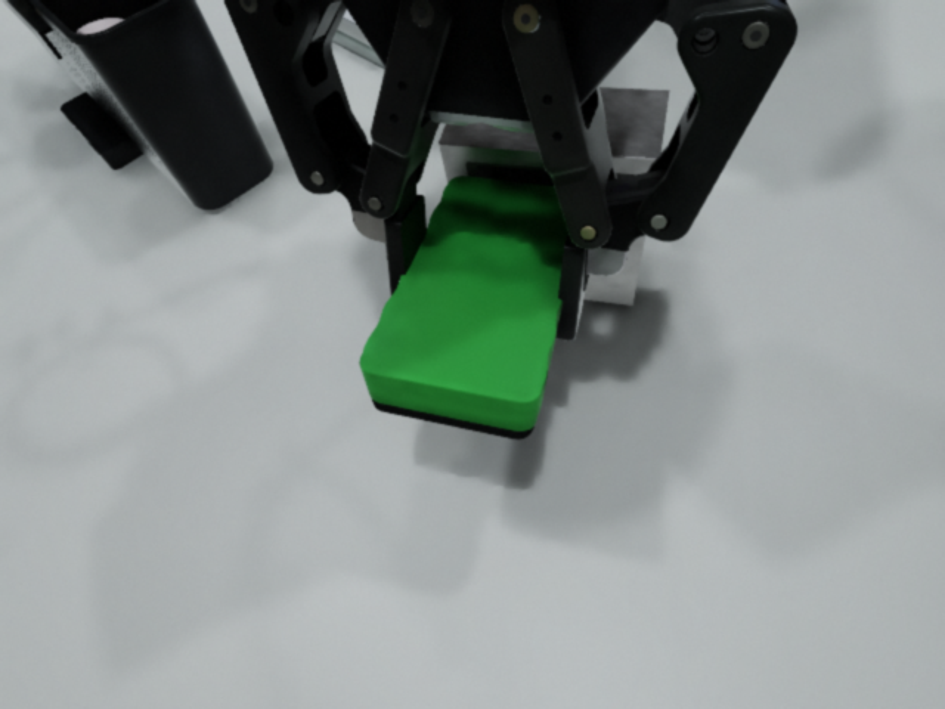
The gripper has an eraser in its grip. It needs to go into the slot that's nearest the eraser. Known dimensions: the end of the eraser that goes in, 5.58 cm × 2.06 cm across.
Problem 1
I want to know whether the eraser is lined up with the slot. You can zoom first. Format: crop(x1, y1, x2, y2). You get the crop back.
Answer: crop(270, 80, 730, 540)
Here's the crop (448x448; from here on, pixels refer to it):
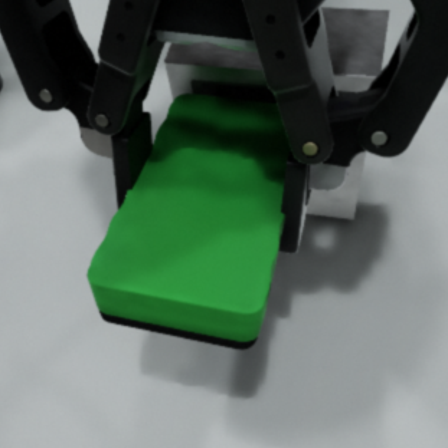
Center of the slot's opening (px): (271, 109)
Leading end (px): (242, 119)
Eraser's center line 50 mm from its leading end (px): (212, 200)
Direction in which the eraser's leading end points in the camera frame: [0.27, -0.75, 0.60]
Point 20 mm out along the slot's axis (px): (262, 146)
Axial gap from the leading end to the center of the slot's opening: 3 mm
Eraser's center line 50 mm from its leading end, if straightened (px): (215, 217)
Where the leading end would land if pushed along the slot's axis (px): (244, 113)
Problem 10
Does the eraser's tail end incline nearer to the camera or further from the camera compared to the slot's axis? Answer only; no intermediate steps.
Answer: Nearer
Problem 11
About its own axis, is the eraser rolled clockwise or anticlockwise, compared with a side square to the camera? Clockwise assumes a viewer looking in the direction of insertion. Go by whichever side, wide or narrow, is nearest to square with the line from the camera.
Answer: Anticlockwise
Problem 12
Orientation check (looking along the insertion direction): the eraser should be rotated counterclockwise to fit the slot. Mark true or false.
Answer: True
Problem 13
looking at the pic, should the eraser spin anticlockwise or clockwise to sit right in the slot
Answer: anticlockwise
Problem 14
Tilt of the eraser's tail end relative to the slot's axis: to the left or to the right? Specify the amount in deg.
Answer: Left, 3 degrees
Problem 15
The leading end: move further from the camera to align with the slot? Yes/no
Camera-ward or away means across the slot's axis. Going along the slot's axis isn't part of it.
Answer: No
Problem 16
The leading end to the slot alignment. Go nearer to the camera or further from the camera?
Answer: Nearer
